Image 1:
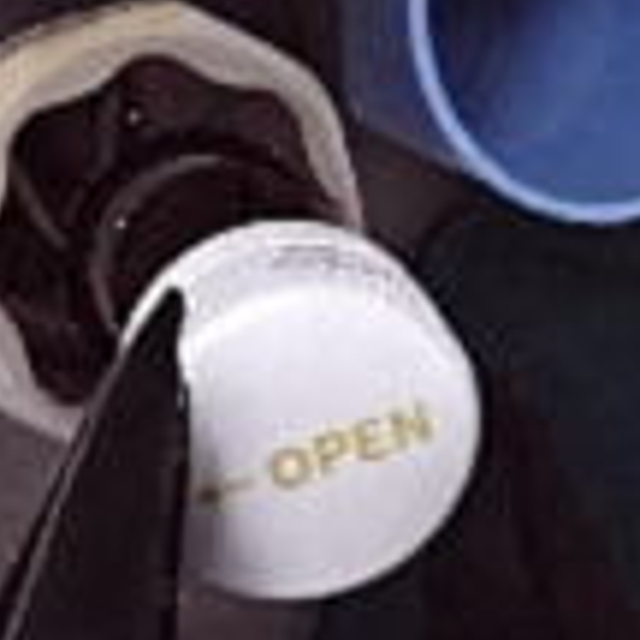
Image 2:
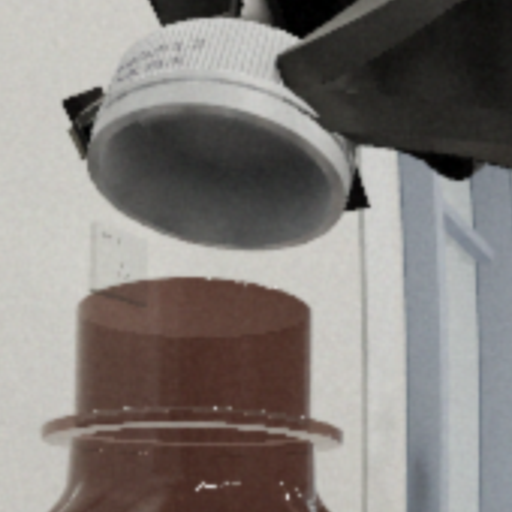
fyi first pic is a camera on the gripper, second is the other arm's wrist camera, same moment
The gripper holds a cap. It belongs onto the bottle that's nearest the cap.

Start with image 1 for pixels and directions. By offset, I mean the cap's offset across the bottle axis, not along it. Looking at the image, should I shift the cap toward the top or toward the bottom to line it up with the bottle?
Shift it toward the top of the image.

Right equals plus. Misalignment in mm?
0.6 mm

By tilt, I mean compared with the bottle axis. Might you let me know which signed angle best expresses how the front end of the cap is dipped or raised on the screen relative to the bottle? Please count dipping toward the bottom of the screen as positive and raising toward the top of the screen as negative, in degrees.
-14.1°

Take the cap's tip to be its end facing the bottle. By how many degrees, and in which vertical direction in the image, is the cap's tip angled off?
14.1° up

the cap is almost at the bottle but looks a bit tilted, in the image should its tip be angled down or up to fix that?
its tip should be angled down.

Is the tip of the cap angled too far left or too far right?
Too far right
